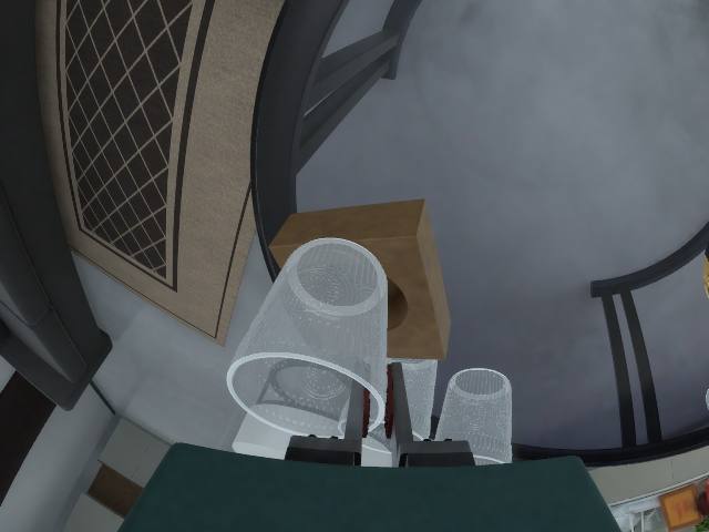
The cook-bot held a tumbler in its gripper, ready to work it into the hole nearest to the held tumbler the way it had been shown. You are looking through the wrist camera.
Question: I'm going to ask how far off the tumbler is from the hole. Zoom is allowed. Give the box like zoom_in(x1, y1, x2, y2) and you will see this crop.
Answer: zoom_in(200, 110, 520, 430)
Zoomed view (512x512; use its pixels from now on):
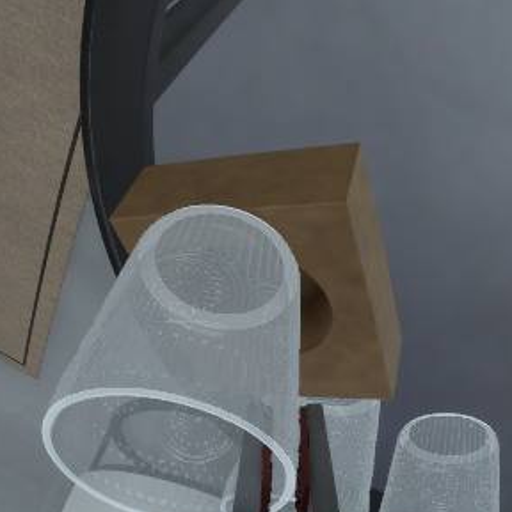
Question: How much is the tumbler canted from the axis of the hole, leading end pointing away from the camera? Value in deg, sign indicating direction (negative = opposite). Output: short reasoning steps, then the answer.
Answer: If it were straight, the tumbler would be seen about 49° from end-on
It's seen about 41° from end-on
Its tail end leans 49 - 41 = 8° nearer to the camera, so its leading end points further from the camera
Answer: 8
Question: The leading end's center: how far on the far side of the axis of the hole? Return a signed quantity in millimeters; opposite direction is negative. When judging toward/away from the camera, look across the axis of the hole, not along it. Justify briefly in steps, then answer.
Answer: Leading end at (218, 267), hole at (252, 306)
Gap along the axis ≈ 5.0 mm
Pushed straight in, it lands at (221, 258)
Its miss has a component of 32.9 px nearer to the camera
Scale that way ≈ 1.49 px/mm
Offset = 32.9 / 1.49 = 22.1 mm
Answer: -22.1
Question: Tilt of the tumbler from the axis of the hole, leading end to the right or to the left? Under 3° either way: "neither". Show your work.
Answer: Leading end at (218, 267)
50 mm back along its center line: (194, 357)
If it were straight, that would be at (175, 362)
The difference has a component of 16.0 px to the right
At about 2.81 px/mm, that's 16.0 / 2.81 = 5.7 mm
Its tail end leans asin(5.7 / 50) = 7° that way, so its leading end points to the left
Answer: left
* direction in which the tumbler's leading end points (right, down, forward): [0.13, -0.62, 0.78]
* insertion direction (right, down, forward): [0.28, -0.67, 0.69]
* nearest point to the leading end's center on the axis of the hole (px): (249, 314)
